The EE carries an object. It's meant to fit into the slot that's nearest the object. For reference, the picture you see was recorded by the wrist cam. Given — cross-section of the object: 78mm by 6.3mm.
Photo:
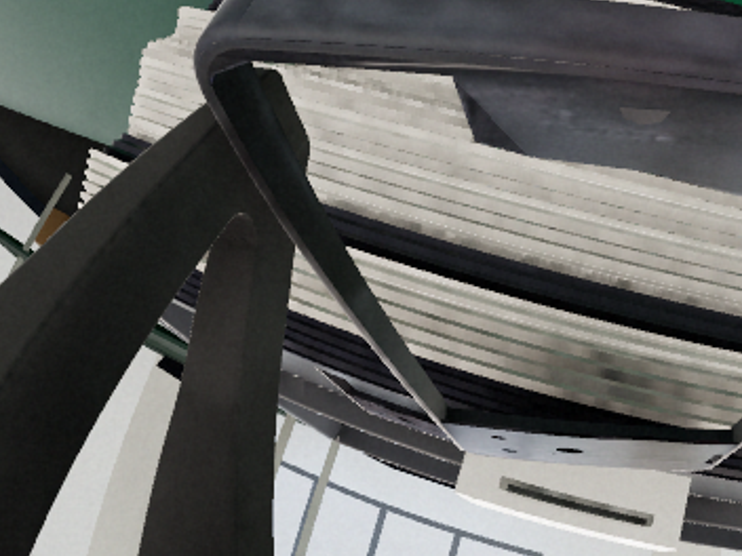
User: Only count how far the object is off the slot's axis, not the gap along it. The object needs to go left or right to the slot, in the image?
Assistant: Left
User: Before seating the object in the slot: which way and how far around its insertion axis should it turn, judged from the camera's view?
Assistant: clockwise 10.6°
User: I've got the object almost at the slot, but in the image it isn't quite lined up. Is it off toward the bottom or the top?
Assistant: top
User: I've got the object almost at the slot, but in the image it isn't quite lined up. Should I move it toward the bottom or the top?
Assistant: bottom
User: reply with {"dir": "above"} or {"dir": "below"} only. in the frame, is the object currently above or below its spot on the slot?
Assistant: {"dir": "above"}
